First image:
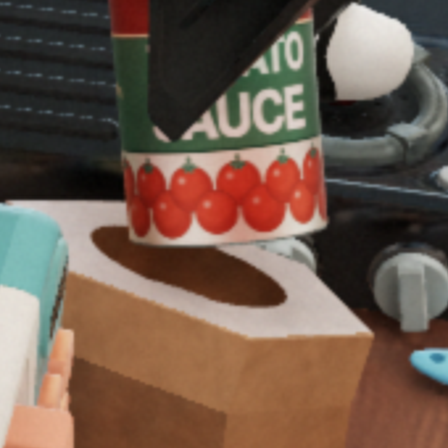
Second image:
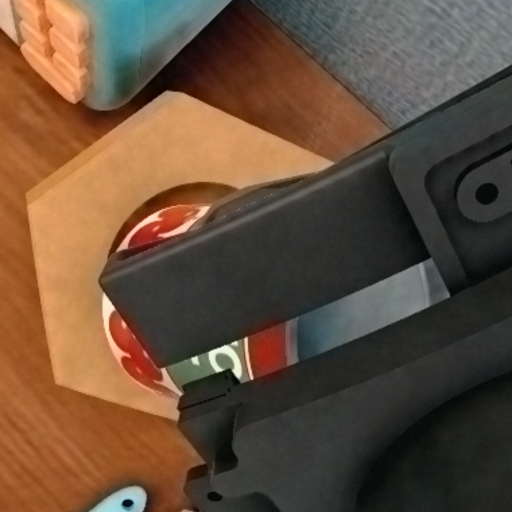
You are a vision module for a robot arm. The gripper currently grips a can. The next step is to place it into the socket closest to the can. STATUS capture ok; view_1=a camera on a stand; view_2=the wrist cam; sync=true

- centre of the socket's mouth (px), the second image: [200, 276]
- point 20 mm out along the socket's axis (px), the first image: [207, 209]
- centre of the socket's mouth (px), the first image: [188, 265]
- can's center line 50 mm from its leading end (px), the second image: [296, 315]
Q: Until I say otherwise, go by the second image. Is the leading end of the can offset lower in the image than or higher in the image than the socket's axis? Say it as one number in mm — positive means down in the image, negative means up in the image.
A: +3.8
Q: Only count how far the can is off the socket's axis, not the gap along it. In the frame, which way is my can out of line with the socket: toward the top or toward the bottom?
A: bottom
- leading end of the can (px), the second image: [188, 302]
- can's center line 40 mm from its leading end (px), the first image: [218, 110]
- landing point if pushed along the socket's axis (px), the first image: [213, 276]
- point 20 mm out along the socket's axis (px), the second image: [217, 293]
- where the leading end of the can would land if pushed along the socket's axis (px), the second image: [177, 288]
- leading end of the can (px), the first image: [228, 232]
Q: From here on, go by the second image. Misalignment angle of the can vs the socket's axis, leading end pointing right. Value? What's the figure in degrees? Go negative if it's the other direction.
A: -21
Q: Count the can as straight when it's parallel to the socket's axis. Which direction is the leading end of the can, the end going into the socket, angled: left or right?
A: left
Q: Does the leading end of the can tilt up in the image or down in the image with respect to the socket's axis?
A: down
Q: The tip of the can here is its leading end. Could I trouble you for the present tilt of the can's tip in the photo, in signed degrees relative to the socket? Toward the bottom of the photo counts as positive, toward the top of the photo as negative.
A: +11°
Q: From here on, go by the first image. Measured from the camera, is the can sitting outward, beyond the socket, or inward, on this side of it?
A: Inward
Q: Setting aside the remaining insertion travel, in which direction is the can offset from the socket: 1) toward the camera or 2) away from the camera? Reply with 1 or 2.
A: 1
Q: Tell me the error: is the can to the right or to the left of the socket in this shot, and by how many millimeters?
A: To the right, 8.9 millimeters
